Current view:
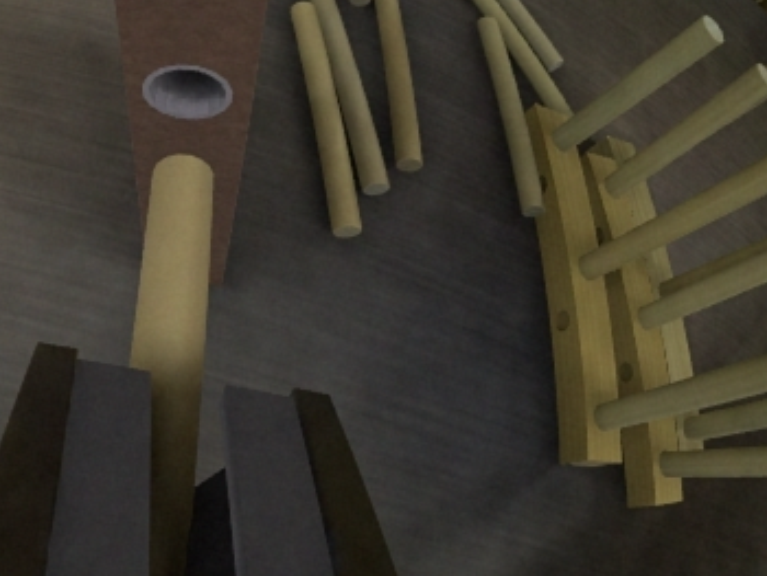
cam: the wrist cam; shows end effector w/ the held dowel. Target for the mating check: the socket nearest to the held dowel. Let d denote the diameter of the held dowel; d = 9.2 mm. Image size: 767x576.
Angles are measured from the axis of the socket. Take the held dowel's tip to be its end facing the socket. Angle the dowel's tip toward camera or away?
toward
